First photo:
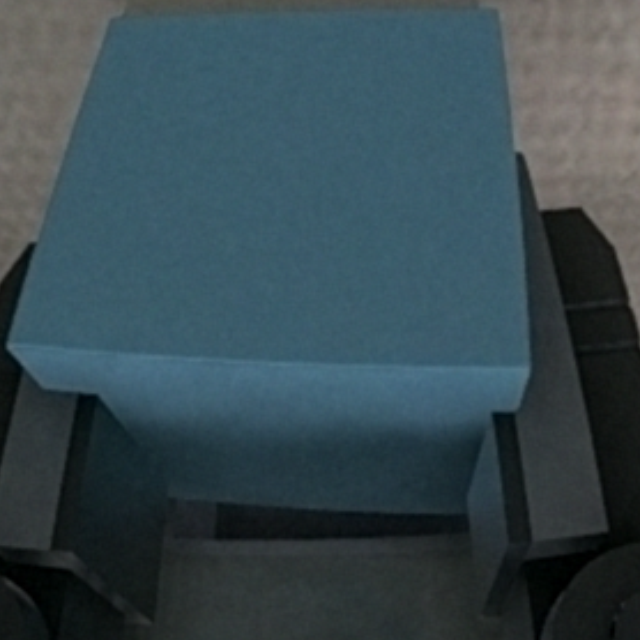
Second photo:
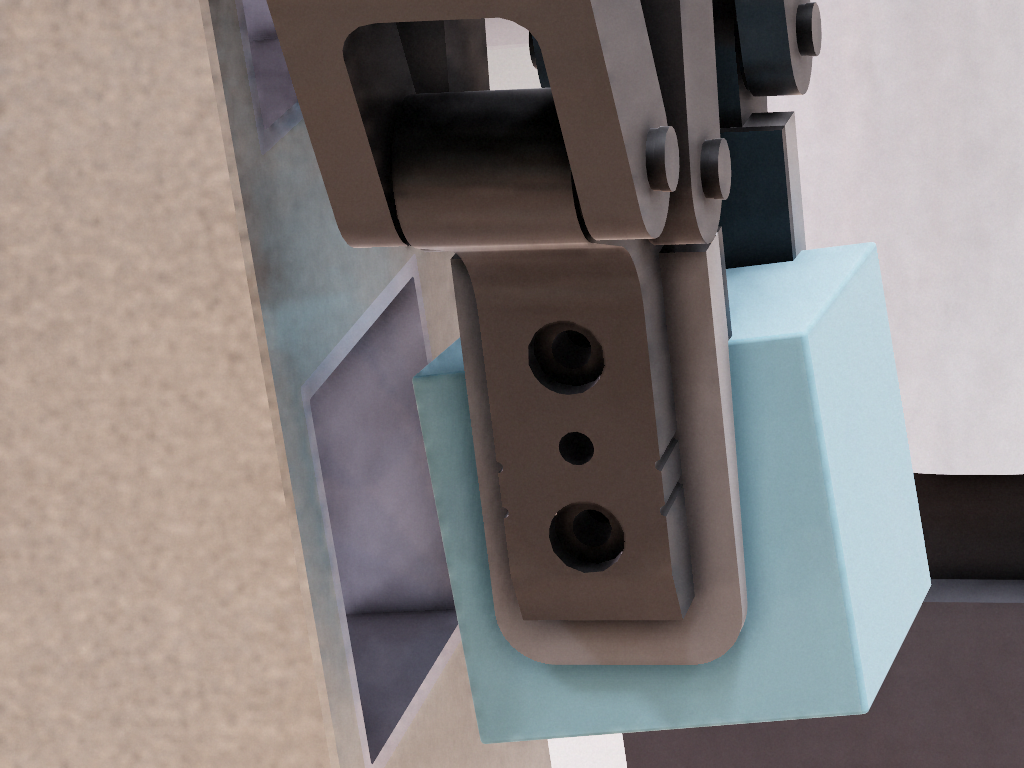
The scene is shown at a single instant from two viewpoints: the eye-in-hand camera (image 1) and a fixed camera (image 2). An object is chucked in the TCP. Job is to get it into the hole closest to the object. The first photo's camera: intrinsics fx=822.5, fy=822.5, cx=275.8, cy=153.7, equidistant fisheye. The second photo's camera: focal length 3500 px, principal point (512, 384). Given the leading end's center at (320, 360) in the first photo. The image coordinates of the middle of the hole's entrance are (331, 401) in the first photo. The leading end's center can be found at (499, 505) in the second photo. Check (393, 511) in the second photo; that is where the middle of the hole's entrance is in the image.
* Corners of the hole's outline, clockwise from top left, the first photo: (197, 288), (469, 272), (495, 530), (170, 538)
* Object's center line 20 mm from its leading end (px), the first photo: (301, 265)
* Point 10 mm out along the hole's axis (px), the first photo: (322, 362)
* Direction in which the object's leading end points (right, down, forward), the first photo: [0.13, 0.64, 0.76]
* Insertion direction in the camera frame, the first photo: [0.15, 0.68, 0.72]
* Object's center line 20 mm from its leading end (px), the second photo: (707, 484)
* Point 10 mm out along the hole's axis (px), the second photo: (496, 505)
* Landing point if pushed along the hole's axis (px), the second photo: (394, 511)
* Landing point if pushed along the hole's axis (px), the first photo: (329, 400)
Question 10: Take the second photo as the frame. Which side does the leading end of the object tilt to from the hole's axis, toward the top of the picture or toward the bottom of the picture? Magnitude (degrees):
3 deg down
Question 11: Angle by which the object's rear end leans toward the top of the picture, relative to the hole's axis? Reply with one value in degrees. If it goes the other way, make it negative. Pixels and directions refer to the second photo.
3
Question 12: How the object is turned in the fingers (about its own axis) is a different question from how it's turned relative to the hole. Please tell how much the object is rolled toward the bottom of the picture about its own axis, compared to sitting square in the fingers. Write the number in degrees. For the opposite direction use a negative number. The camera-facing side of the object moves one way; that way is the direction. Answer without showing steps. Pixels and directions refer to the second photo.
-5
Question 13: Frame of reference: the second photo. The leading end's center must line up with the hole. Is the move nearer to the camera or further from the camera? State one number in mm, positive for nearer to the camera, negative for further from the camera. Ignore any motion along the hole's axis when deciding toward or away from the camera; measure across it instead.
0.2
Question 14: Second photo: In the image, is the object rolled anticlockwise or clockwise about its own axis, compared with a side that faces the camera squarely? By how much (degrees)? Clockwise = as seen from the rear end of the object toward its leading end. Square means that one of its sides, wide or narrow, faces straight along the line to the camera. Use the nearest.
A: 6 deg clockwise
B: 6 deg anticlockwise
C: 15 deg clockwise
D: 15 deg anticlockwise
D
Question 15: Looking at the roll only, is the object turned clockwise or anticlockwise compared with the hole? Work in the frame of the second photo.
Clockwise
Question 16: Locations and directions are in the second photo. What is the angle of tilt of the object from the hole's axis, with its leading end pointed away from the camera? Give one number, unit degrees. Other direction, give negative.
3
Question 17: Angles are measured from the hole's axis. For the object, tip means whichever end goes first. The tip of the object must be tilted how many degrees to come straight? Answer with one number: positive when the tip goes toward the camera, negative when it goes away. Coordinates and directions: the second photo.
+3°
